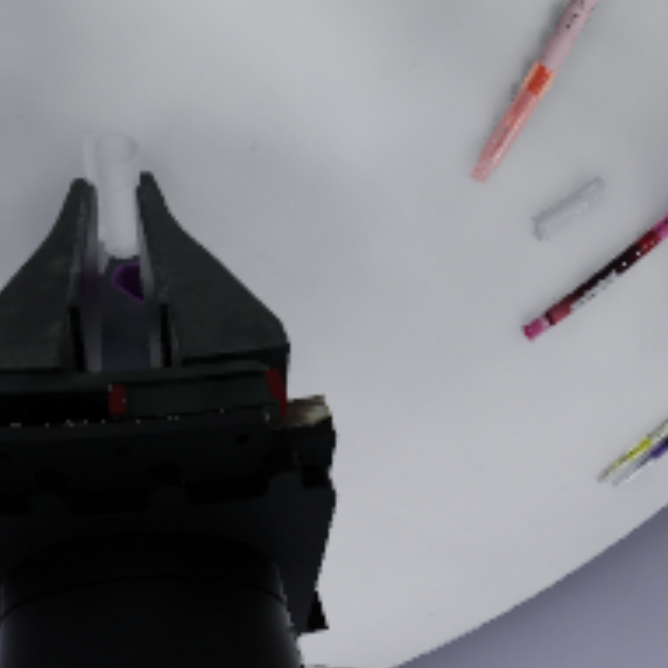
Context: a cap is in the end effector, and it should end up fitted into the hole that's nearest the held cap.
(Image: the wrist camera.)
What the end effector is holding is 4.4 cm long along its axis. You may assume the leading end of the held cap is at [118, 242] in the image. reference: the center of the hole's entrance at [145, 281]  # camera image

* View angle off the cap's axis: 38.4°
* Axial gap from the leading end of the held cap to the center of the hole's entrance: 0.0186 m
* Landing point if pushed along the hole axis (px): [121, 277]
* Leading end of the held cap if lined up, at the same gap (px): [143, 245]
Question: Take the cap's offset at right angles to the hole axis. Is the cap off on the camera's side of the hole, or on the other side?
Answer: the other side
